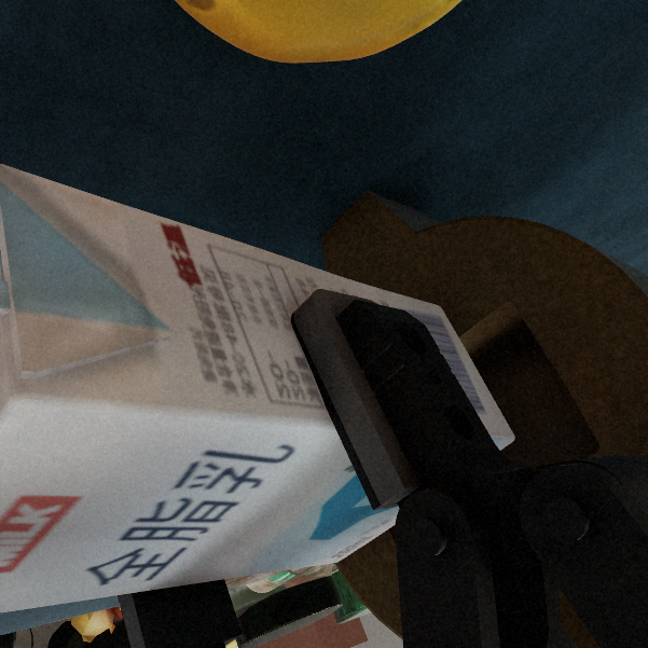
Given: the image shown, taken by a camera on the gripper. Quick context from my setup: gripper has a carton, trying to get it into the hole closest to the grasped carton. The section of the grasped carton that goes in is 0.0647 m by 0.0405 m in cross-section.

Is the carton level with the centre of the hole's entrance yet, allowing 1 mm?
No

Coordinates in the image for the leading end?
(388, 438)

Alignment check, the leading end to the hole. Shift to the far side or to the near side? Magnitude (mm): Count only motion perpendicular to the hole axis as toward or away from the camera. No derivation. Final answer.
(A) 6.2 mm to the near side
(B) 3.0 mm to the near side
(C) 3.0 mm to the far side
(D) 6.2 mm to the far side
A

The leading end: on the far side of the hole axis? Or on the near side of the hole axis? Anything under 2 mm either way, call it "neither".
Far side

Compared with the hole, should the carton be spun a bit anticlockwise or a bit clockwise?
clockwise

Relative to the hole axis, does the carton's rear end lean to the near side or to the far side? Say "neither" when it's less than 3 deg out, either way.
neither

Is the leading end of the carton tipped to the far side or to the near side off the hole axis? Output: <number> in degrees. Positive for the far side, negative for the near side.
-1

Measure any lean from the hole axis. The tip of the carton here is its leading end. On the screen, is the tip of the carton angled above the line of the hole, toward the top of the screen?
No

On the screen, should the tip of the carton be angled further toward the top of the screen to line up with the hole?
Yes

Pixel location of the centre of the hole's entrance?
(454, 436)

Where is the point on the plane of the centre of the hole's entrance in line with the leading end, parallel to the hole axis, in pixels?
(435, 435)

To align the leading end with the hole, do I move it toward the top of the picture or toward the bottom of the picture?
Down

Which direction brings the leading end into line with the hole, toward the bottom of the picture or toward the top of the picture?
Down

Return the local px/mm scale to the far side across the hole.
3.1

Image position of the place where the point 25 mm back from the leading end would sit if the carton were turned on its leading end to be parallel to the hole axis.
(322, 442)
